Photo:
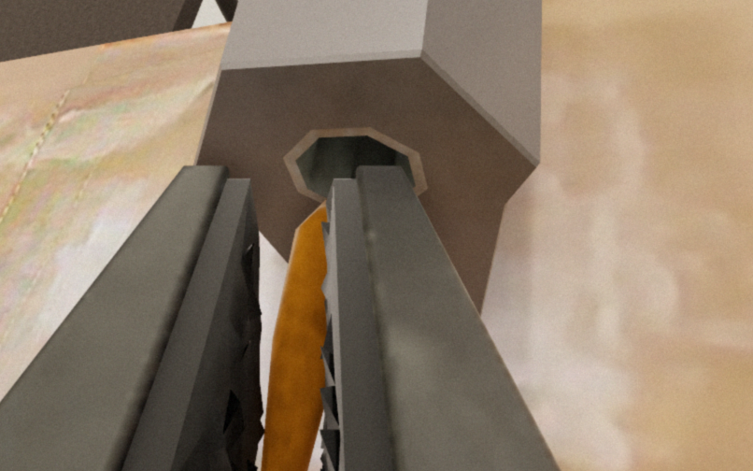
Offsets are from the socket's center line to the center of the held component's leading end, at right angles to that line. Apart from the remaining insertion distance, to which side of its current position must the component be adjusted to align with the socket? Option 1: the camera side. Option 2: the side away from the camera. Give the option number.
1
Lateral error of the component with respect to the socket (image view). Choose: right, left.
Left
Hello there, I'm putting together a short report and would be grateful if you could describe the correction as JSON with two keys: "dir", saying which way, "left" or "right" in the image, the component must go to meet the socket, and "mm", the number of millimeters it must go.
{"dir": "right", "mm": 2}
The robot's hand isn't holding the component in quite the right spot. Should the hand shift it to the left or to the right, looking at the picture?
It should shift it to the right.
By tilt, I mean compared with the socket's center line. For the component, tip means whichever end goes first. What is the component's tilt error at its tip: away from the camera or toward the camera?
The tip is off by 7° toward the camera.
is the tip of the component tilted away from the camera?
no
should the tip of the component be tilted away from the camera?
yes
